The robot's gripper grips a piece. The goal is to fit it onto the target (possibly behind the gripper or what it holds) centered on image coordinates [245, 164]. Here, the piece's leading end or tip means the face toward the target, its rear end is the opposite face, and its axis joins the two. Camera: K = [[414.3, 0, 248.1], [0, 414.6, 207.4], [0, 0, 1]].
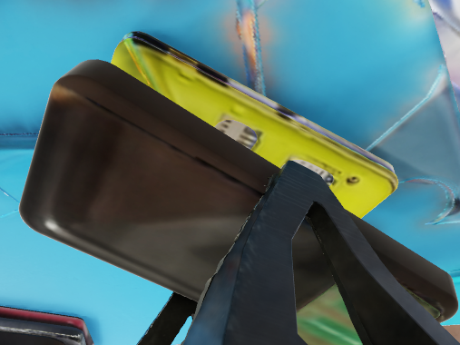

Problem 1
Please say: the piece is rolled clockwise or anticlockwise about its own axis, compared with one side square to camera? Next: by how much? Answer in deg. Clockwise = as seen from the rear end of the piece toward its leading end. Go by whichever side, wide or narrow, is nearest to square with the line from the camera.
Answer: clockwise, 25 deg
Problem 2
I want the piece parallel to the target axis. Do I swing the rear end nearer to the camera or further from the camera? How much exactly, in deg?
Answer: further, 4 deg
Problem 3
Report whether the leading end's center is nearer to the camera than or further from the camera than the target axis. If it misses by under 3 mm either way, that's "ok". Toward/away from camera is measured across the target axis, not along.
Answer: ok
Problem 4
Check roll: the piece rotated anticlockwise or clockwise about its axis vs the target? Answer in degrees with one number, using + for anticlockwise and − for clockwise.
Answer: -4
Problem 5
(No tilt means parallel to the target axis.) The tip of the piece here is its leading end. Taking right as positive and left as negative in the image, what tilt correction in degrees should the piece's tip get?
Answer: -4°
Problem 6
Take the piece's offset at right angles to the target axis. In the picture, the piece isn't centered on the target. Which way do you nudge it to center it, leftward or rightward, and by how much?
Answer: Leftward, 2.6 mm
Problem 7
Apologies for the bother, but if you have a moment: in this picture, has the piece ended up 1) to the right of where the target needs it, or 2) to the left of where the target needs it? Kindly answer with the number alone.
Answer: 1
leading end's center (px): [244, 237]
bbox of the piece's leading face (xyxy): [43, 56, 448, 334]
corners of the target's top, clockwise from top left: [119, 34], [407, 181], [326, 247], [84, 147]
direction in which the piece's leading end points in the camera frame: [0.15, -0.69, 0.71]
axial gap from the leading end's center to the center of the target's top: 37.1 mm
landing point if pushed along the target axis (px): [252, 164]
